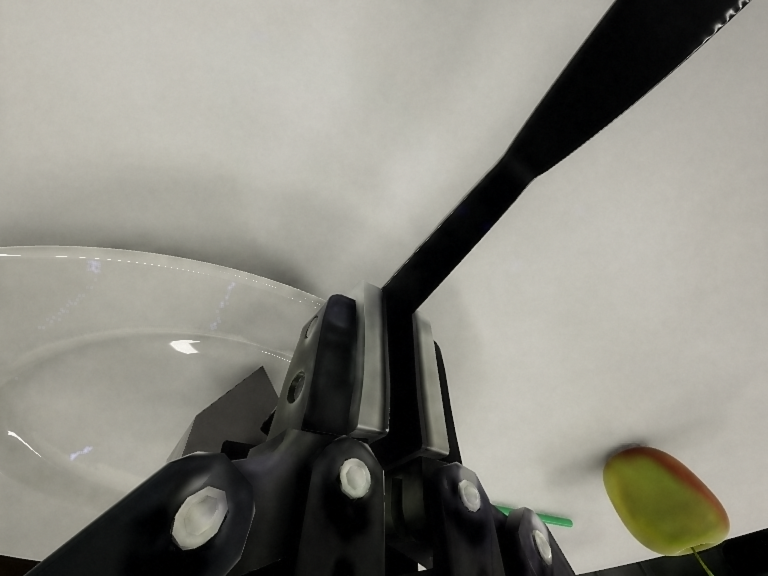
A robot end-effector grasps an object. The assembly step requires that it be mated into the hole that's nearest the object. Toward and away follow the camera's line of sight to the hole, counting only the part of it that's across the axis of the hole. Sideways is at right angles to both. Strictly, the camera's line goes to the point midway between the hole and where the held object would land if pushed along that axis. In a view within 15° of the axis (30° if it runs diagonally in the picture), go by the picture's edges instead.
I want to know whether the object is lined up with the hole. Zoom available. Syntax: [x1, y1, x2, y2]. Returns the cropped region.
[180, 350, 320, 490]
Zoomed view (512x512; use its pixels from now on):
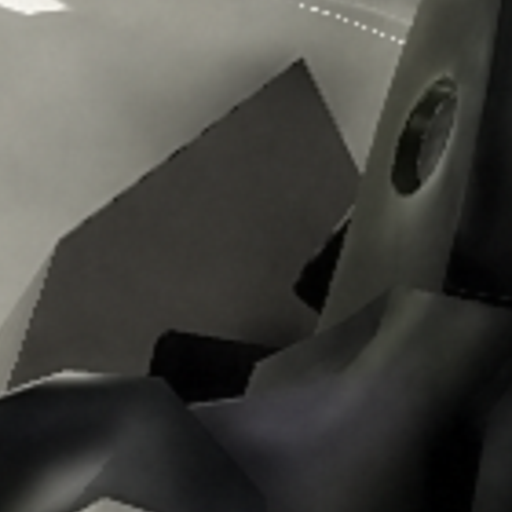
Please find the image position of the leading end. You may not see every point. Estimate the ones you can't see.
(342, 309)
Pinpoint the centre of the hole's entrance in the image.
(239, 385)
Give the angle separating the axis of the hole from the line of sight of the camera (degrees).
30
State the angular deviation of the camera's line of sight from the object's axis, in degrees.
34
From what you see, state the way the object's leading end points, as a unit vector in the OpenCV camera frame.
[-0.59, 0.69, 0.43]
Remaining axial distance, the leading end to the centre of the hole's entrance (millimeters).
4.2 mm
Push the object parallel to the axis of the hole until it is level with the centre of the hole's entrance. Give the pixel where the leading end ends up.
(323, 330)
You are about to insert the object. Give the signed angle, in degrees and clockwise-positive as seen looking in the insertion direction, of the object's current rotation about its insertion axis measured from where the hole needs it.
+22°
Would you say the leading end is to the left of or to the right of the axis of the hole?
right
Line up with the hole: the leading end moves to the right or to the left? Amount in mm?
2.5 mm left
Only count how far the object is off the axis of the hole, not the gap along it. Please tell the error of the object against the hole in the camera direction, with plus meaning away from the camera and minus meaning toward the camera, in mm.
+9.3 mm
